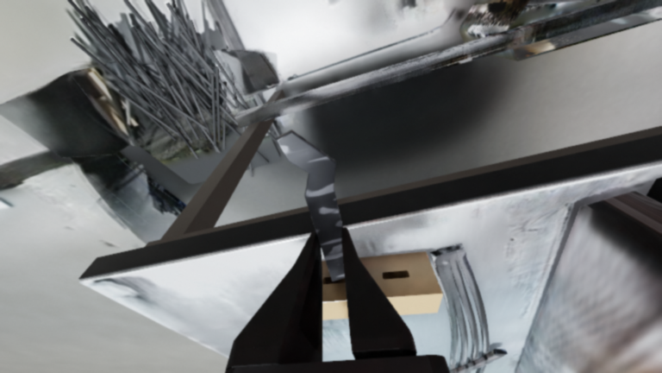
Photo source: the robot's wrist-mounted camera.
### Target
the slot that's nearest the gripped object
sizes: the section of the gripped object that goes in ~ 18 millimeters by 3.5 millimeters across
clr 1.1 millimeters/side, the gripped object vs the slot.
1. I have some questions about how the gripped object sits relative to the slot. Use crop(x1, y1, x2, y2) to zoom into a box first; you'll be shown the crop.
crop(290, 210, 390, 310)
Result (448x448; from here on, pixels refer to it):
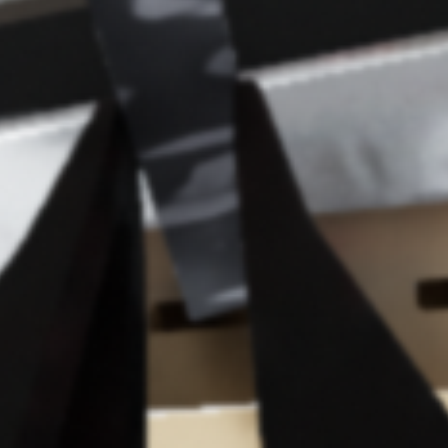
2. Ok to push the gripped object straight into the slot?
Not yet. Twist the gripped object 11 degrees clockwise, as seen from its back end. Move the gripped object 6 mm to the left. Then guide it straight in.
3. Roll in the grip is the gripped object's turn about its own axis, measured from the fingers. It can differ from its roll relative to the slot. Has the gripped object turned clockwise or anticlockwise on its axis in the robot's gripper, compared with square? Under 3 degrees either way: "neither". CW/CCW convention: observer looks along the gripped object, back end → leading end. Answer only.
anticlockwise
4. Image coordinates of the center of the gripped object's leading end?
(237,300)
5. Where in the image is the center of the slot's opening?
(205,313)
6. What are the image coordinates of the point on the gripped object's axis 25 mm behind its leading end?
(215,220)
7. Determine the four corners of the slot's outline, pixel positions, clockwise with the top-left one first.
(150,303), (260,293), (262,324), (149,333)
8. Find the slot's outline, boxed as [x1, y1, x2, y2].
[149, 293, 262, 333]
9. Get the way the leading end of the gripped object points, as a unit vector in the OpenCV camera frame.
[0.18, 0.78, 0.60]
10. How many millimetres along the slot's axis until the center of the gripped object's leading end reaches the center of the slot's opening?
1 mm
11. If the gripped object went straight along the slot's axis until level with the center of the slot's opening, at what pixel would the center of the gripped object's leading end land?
(237,303)
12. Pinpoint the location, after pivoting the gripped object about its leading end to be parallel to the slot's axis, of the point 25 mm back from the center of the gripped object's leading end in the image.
(217,220)
